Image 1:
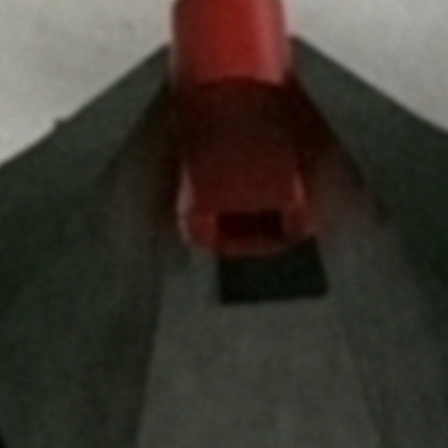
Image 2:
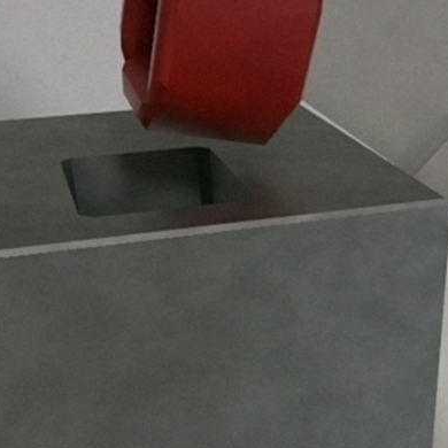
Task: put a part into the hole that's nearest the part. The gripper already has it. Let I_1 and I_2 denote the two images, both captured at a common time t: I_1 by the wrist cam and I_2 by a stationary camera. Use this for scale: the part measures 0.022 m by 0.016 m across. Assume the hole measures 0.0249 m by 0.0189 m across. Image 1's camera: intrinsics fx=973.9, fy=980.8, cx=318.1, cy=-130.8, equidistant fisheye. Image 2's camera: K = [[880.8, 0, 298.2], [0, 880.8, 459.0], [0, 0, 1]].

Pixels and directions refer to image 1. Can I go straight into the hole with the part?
Not yet. Tilt the part's back end 6 degrees left and 13 degrees down in the image, pivoting on its leading end. Move the part 5.9 mm down in the image. Then push it straight in.
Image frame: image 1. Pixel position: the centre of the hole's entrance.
(257, 252)
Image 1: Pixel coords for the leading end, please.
(249, 214)
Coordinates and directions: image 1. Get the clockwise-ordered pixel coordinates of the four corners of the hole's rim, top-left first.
(187, 207), (321, 195), (330, 297), (192, 307)
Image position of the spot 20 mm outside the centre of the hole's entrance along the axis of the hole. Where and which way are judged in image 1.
(238, 233)
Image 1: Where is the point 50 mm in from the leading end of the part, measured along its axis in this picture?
(230, 62)
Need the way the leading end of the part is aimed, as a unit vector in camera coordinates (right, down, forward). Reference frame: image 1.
[-0.01, 0.70, 0.72]
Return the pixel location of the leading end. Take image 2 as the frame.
(197, 124)
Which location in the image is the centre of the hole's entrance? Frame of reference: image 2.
(151, 177)
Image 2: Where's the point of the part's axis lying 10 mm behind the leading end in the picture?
(212, 31)
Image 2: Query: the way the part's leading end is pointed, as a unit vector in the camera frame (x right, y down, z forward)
[-0.23, 0.79, 0.57]
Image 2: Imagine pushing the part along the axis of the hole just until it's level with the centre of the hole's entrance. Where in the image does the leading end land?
(201, 172)
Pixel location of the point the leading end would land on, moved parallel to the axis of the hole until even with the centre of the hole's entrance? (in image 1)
(253, 220)
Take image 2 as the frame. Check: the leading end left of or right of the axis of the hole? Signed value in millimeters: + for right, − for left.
5.9
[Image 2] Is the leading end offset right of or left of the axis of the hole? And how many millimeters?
right, 5.9 mm
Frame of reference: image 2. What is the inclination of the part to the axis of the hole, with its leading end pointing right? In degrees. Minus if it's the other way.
-14
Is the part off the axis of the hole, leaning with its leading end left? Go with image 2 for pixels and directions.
yes
